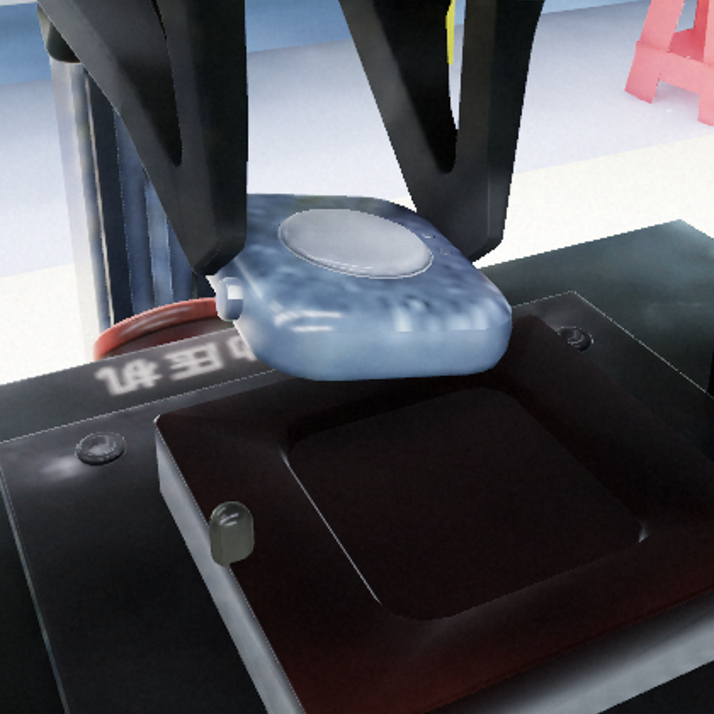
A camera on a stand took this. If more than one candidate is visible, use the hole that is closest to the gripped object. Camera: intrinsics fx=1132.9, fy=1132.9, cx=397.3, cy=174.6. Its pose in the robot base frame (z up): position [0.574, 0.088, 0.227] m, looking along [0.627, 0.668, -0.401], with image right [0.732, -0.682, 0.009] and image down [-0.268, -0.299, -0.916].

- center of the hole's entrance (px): (457, 474)
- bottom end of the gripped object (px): (342, 305)
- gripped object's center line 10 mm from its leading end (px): (354, 244)
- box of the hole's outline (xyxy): [262, 359, 678, 635]
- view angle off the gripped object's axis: 64°
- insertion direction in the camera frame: [-0.01, 0.92, 0.40]
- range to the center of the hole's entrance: 19.0 cm
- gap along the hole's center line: 0.032 m
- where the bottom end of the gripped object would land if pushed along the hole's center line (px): (344, 480)
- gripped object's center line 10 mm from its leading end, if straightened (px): (341, 246)
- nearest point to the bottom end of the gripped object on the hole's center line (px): (464, 301)
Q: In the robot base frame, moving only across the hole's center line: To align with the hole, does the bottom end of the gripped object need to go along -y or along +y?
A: -y
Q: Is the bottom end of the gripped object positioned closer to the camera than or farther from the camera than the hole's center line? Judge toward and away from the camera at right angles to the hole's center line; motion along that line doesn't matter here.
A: closer
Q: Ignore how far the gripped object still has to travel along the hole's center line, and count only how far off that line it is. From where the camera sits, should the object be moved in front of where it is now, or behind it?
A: behind
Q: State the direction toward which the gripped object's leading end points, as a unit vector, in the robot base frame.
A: [-0.19, 0.07, -0.98]
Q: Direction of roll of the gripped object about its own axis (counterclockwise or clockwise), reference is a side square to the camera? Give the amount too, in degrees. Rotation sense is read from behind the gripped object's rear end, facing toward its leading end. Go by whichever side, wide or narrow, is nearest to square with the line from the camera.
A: counterclockwise, 27°
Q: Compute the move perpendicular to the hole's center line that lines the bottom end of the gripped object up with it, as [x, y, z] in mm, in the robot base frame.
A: [14.5, -11.3, 0.0]
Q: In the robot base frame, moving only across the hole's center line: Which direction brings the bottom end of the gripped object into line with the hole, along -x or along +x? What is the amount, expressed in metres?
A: +x, 0.014 m
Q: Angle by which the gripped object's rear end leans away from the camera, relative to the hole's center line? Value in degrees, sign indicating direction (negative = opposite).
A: 5
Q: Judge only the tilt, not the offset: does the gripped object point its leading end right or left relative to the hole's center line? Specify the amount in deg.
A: left, 11°
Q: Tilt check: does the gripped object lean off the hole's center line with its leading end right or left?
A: left
